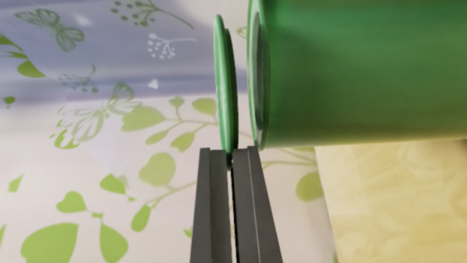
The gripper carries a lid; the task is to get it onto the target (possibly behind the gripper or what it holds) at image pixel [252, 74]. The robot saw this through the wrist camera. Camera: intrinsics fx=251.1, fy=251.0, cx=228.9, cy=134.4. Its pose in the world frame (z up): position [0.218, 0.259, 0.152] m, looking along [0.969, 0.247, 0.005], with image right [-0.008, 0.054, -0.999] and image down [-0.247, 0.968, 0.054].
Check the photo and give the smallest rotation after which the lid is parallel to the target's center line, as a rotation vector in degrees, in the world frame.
[0, 5, 0]
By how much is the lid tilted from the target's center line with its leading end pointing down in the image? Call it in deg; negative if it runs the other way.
-0.4
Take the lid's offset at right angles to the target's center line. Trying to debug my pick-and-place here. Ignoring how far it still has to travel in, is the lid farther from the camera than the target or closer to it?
Closer
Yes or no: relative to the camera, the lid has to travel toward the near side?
No
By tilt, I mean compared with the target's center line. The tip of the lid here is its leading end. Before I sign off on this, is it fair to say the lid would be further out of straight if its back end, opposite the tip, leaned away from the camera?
No
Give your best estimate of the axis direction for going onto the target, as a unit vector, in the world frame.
[0.00, 0.00, -1.00]
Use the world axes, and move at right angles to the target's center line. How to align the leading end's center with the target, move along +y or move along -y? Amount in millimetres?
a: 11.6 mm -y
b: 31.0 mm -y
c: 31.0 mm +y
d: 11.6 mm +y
a
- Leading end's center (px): (230, 96)
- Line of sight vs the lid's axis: 84.8 deg
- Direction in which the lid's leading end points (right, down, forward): [0.99, -0.08, 0.08]
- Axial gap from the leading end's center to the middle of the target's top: 16.1 mm
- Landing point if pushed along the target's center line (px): (257, 94)
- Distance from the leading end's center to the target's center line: 24.8 mm
